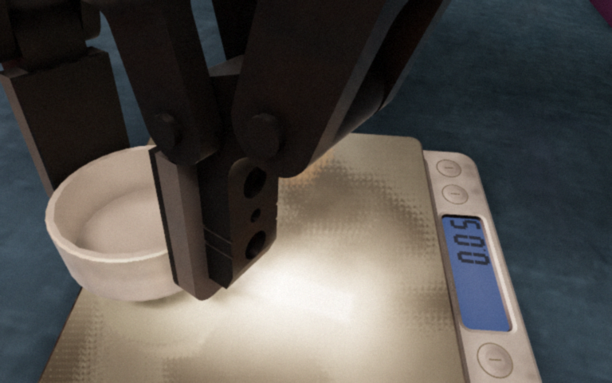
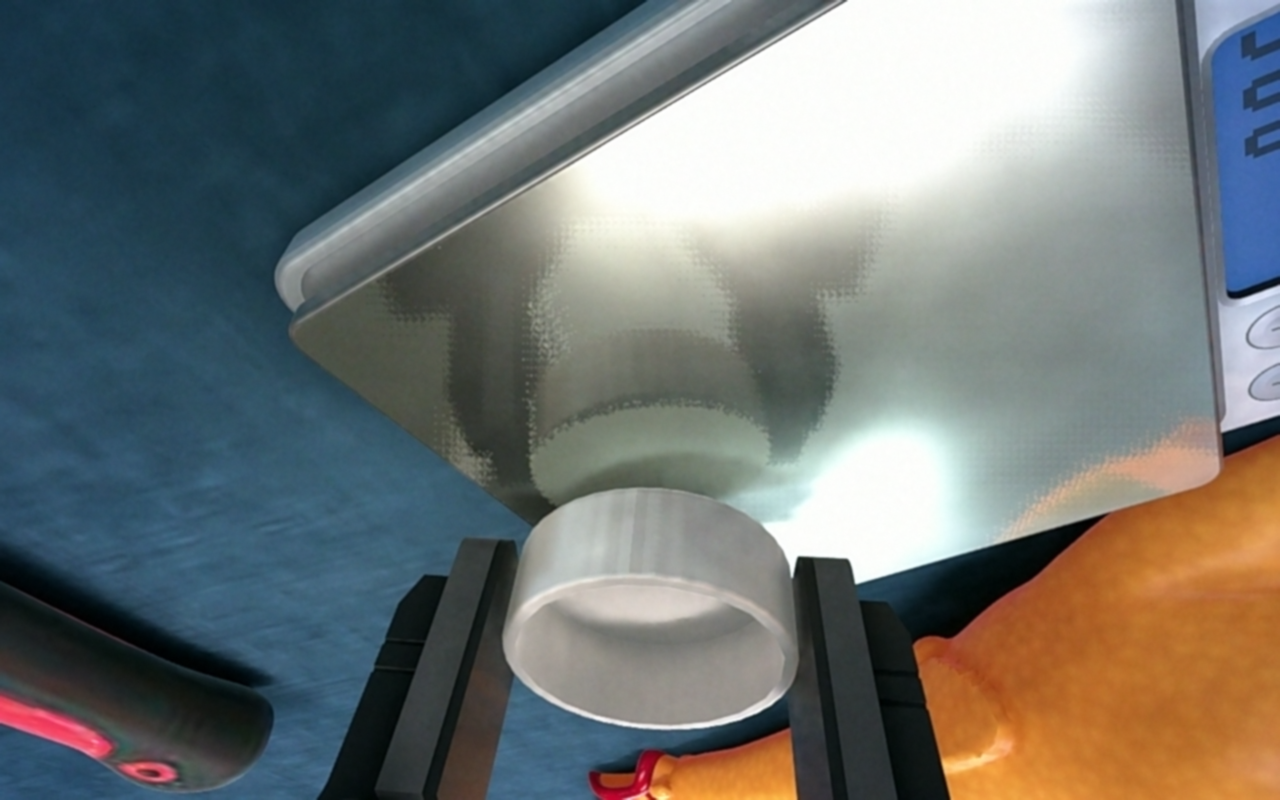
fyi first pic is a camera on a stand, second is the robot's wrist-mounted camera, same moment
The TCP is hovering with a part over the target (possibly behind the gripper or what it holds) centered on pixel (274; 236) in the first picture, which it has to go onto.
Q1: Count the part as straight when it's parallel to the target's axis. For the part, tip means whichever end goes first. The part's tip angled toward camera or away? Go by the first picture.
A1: toward
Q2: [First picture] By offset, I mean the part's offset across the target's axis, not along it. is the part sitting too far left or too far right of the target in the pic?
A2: too far left
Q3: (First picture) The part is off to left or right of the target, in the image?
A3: Left
